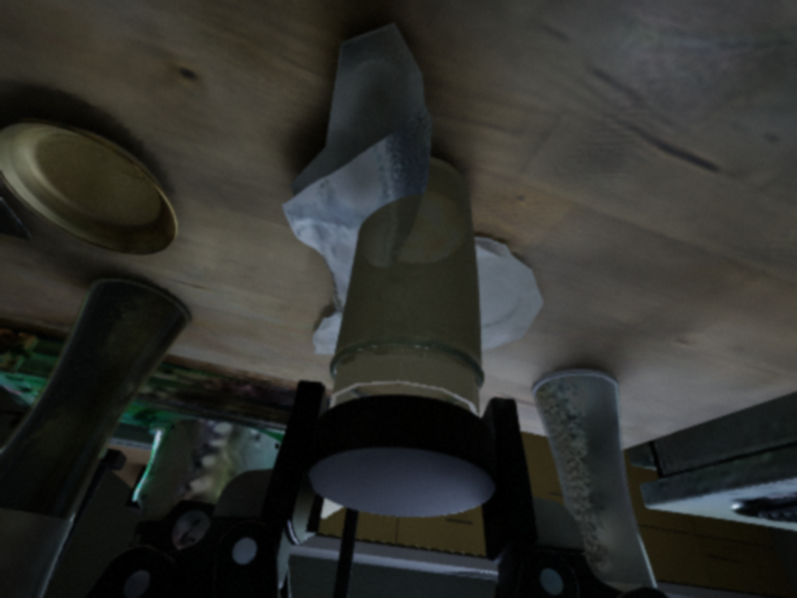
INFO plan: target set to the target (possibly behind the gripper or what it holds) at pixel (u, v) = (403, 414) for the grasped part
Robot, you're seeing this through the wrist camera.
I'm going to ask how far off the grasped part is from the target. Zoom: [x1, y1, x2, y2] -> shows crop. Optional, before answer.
[290, 270, 540, 520]
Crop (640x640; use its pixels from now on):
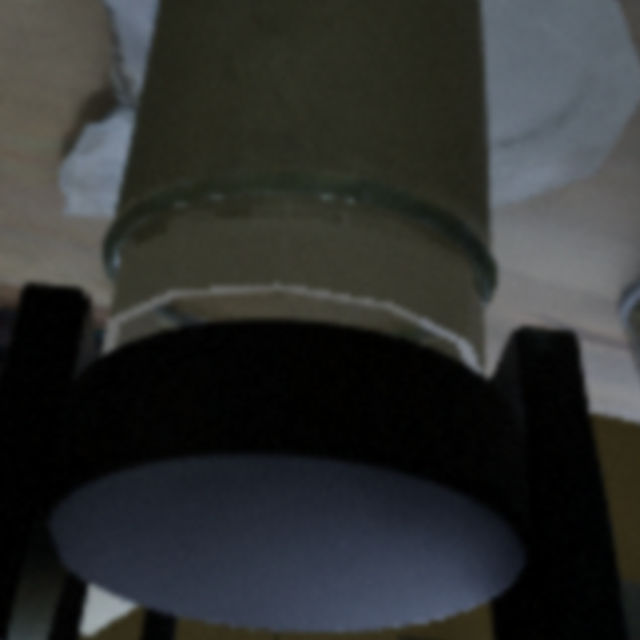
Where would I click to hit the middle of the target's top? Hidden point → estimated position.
[290, 369]
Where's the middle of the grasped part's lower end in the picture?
[289, 434]
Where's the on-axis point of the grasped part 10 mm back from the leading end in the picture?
[284, 526]
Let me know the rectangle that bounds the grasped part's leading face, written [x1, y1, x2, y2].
[62, 311, 520, 524]
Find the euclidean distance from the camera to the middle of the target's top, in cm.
12.1 cm
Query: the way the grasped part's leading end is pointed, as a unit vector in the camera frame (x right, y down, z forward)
[0.06, -0.70, 0.71]
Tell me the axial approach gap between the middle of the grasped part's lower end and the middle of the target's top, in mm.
7.5 mm
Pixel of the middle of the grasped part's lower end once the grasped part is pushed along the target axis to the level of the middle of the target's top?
[294, 370]
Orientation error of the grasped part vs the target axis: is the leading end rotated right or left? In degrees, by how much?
left, 1 deg
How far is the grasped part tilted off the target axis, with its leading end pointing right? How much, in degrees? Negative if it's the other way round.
-1
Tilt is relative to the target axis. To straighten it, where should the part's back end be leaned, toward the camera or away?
It should be leaned away from the camera.
